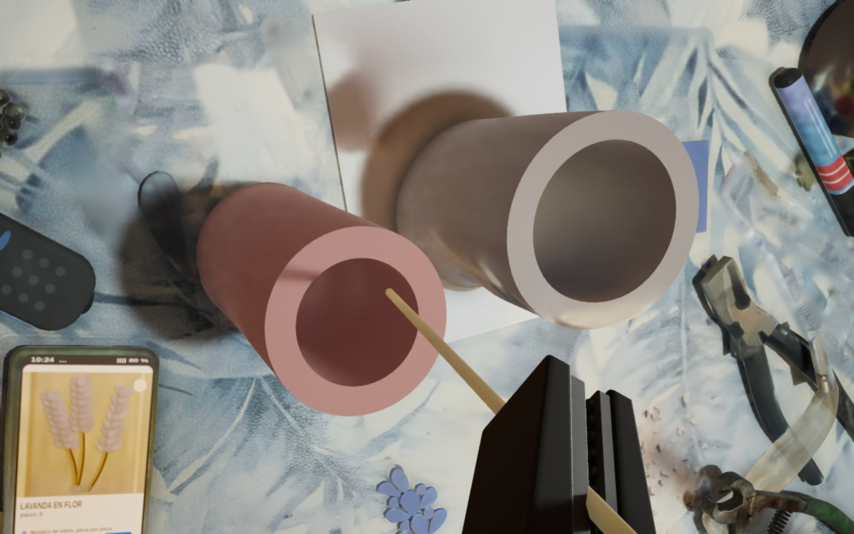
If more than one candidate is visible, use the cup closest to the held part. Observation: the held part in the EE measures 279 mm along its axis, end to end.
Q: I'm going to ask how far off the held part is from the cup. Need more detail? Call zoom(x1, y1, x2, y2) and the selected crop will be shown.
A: zoom(250, 110, 600, 460)
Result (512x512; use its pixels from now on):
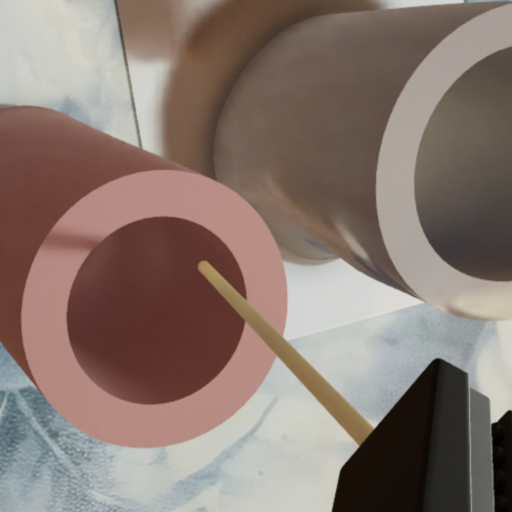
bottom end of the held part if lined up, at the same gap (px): (183, 331)
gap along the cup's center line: 21.9 mm
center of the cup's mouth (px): (159, 311)
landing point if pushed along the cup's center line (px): (178, 249)
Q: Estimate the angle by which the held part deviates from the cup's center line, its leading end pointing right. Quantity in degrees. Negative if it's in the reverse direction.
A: +12
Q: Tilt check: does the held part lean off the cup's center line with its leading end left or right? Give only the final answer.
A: right
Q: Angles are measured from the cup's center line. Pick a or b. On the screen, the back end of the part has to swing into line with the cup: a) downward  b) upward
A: a
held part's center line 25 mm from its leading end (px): (215, 278)
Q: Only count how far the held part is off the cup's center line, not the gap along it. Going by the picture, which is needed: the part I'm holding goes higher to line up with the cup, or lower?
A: lower
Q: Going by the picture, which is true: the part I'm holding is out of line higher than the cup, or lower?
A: higher
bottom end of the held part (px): (203, 266)
